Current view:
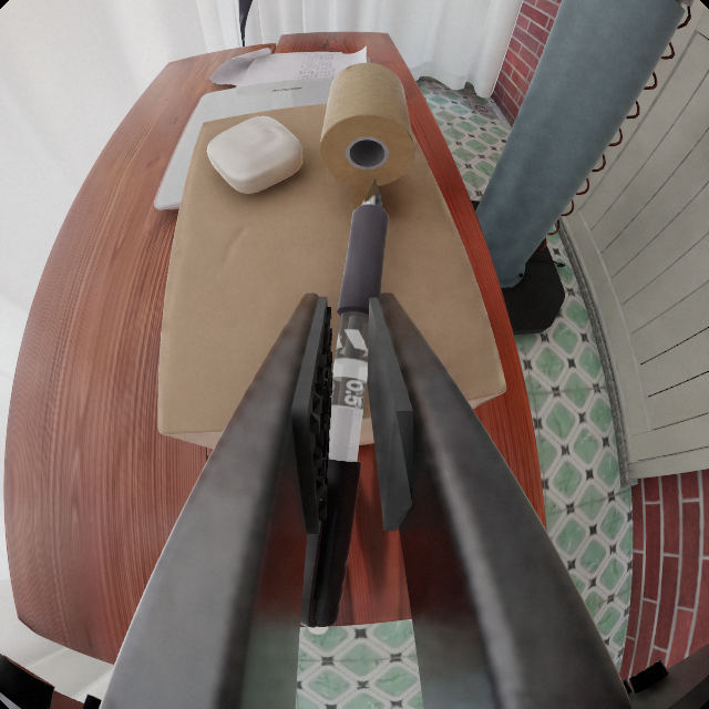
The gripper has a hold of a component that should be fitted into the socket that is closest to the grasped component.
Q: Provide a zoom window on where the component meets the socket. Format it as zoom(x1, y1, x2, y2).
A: zoom(270, 120, 450, 300)
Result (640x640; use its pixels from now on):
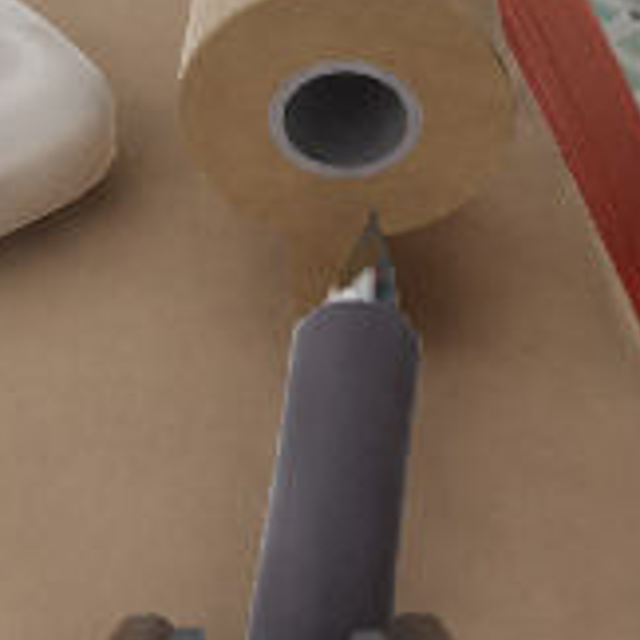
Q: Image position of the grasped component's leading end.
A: (374, 213)
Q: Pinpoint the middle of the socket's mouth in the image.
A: (345, 121)
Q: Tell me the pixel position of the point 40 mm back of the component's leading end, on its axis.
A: (329, 556)
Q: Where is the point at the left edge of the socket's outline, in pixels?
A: (282, 122)
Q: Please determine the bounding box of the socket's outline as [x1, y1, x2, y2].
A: [282, 71, 408, 167]
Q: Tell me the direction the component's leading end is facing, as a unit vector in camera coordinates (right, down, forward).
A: [0.12, -0.96, 0.24]
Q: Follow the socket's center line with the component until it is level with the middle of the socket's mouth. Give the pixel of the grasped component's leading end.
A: (372, 134)
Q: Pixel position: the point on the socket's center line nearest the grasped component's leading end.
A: (345, 199)
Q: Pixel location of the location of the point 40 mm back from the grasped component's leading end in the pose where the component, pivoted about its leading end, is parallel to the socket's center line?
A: (380, 532)
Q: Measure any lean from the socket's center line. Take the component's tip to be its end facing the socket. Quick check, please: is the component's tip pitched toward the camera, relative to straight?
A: Yes
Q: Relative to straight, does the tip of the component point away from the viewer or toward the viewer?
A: toward
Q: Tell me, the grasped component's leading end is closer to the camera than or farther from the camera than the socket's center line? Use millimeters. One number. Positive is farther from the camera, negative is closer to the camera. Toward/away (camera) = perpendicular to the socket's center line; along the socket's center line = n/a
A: 1.9
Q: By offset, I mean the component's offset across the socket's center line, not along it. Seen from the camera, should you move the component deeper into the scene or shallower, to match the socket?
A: Shallower
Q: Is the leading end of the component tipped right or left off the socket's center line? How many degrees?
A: Right, 6 degrees
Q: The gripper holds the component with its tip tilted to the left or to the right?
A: The tip is tilted to the right.
